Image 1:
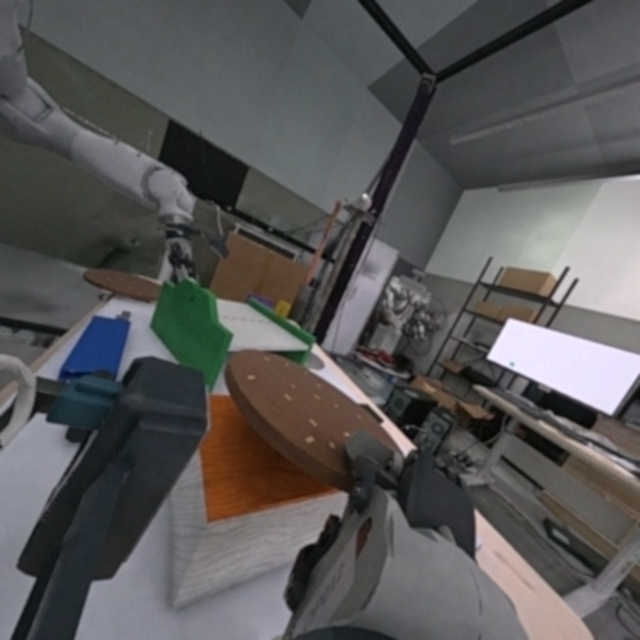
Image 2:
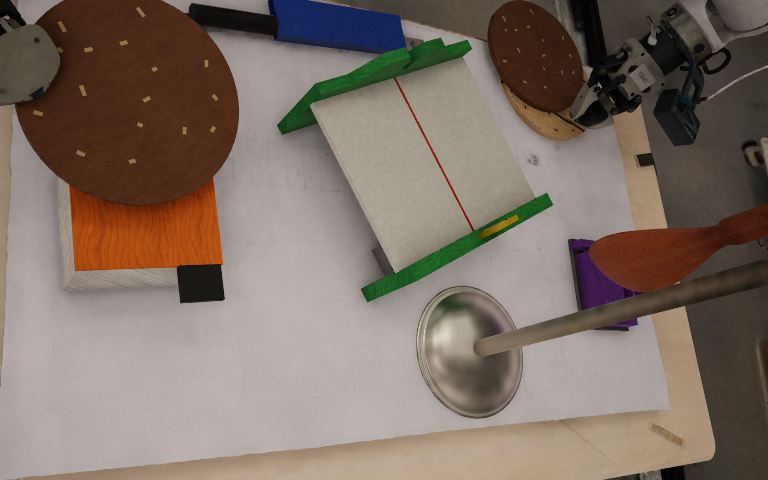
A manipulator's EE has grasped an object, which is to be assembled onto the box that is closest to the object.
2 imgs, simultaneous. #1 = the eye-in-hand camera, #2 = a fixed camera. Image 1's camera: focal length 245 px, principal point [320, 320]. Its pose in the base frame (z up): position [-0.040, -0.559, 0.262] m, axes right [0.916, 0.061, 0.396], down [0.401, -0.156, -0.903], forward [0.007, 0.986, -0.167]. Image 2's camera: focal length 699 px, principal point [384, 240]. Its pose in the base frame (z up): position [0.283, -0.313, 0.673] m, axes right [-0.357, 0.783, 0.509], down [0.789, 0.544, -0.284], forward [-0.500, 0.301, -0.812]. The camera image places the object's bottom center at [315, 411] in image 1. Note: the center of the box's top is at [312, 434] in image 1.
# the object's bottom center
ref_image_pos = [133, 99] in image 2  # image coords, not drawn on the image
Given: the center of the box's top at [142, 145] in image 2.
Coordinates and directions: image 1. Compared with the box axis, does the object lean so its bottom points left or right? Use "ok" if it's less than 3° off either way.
left

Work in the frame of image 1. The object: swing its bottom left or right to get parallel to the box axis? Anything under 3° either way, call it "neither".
right

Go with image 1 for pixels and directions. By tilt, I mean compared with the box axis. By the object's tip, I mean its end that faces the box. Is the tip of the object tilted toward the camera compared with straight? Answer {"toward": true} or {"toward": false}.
{"toward": true}

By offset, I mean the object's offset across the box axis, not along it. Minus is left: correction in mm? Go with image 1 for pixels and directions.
6.8 mm

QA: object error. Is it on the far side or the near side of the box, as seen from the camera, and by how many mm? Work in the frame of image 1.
Near side, 25.4 mm

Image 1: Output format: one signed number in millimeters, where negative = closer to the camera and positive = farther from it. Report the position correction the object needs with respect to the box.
25.4

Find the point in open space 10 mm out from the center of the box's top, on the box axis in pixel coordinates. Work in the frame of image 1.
[316, 426]

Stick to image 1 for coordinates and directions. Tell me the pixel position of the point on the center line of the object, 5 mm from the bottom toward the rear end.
[318, 406]

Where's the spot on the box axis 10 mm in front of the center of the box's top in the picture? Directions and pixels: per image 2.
[145, 141]

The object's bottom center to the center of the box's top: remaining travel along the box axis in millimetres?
37.2 mm

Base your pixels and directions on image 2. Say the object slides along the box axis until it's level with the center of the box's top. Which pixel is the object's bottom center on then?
[123, 119]

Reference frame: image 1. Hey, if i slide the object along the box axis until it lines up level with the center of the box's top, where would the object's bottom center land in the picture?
[299, 446]

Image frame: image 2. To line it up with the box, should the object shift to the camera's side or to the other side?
the camera's side

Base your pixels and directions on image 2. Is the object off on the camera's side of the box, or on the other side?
the other side
